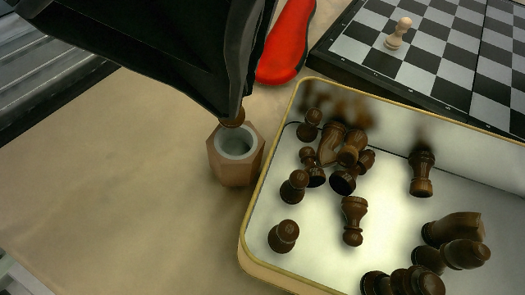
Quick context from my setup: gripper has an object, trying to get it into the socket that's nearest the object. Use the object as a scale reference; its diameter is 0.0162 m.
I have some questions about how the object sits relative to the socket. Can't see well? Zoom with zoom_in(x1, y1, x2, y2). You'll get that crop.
zoom_in(170, 70, 270, 170)
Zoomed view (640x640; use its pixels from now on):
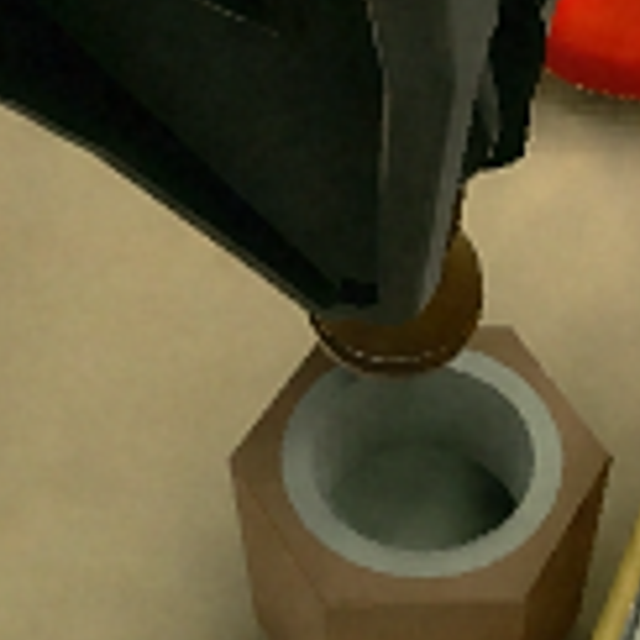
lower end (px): [394, 309]
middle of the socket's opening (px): [423, 454]
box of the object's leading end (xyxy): [309, 235, 478, 386]
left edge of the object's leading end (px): [308, 307]
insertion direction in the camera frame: [-0.11, 0.52, 0.85]
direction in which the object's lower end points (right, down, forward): [-0.11, 0.33, 0.94]
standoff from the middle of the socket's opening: 6.2 mm
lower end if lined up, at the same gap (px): [424, 417]
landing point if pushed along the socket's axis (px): [394, 349]

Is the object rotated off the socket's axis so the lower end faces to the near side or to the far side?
far side

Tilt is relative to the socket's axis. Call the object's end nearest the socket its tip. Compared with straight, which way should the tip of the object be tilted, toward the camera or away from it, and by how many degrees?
Toward the camera, 12°

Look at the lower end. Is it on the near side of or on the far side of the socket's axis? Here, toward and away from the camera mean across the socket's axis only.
far side

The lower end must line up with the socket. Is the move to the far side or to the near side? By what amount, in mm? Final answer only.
near side, 12.1 mm

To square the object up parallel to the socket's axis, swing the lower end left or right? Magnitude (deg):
0 degrees

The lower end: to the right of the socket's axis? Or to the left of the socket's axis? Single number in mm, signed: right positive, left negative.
-2.8
